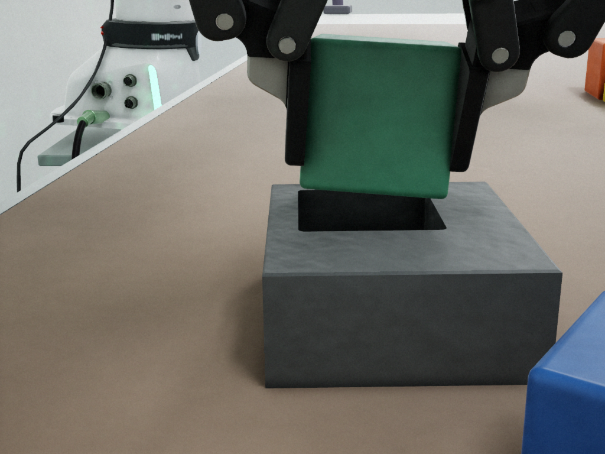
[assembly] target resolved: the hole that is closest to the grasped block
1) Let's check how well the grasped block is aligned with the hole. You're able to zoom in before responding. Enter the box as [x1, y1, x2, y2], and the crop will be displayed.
[220, 10, 520, 310]
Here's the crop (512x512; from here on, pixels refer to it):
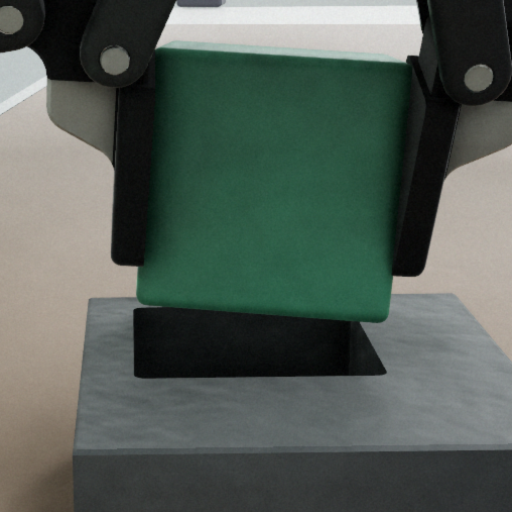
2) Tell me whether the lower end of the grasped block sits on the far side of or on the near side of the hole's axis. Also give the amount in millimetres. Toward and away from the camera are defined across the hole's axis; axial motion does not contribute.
Far side, 1 mm
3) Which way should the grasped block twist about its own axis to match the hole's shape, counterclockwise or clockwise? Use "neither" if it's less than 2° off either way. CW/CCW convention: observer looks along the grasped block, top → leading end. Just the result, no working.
Counterclockwise
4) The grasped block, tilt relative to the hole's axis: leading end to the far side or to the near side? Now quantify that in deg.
Near side, 4°
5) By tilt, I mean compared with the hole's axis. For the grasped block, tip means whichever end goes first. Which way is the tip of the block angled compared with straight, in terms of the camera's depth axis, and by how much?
Toward the camera, 4°
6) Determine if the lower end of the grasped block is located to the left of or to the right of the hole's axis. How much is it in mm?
Right, 2 mm
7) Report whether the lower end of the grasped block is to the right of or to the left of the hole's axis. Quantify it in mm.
Right, 2 mm
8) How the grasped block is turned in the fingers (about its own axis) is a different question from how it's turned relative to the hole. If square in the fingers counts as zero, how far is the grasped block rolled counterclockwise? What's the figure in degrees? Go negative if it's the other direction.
-6
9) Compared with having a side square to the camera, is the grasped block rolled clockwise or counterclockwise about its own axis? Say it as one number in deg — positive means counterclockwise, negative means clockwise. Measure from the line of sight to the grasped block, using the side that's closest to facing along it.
1
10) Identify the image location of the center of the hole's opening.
(250, 338)
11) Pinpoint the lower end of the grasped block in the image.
(260, 290)
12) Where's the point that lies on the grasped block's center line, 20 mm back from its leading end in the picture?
(268, 196)
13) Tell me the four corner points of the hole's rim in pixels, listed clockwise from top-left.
(133, 307), (349, 304), (388, 375), (133, 378)
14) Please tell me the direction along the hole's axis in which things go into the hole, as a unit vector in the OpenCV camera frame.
[0.01, 0.95, 0.32]
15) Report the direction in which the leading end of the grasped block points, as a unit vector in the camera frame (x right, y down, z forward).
[-0.06, 0.96, 0.26]
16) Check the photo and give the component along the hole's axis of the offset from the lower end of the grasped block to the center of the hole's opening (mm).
11 mm
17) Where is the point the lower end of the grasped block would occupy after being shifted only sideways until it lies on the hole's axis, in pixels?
(251, 291)
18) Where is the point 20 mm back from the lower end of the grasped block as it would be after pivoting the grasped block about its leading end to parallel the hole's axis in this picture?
(262, 197)
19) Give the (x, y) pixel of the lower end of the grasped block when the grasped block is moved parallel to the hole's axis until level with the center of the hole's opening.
(260, 338)
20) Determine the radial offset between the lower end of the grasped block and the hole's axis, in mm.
2 mm
